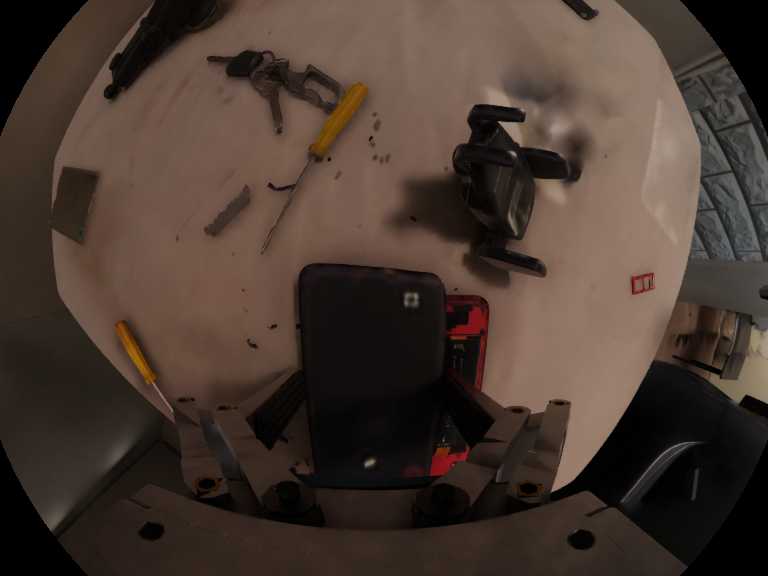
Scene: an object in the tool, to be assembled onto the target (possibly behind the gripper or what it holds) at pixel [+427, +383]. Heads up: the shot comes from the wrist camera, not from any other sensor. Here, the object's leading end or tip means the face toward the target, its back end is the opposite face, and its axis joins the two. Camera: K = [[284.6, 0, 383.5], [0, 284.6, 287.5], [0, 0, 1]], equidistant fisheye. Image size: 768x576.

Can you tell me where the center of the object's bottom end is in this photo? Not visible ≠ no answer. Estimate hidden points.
(371, 405)
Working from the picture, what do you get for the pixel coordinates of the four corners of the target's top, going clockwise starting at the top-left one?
(368, 299), (487, 299), (471, 445), (369, 451)
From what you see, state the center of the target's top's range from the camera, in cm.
18.6 cm
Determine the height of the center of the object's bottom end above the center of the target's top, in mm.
10.5 mm
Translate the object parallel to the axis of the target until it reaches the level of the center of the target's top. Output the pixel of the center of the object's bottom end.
(371, 397)
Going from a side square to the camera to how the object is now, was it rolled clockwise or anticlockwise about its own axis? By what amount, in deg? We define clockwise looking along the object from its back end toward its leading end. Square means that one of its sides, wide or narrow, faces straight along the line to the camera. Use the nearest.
anticlockwise, 1.4°
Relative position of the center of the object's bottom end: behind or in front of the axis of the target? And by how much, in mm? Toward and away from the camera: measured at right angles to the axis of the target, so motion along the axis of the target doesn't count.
behind, 2.5 mm
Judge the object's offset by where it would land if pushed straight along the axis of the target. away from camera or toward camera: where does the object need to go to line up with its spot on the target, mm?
toward camera, 2.5 mm
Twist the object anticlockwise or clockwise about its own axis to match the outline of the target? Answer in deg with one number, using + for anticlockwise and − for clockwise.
0.6
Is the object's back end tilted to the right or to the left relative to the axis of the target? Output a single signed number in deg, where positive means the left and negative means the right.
0.6
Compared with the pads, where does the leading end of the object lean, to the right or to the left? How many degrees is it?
Can't tell exactly from this view: somewhere between 31.0° left and 36.0° right. A closer look or another angle would help.
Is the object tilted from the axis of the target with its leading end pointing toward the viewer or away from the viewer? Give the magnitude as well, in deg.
toward, 0.1°
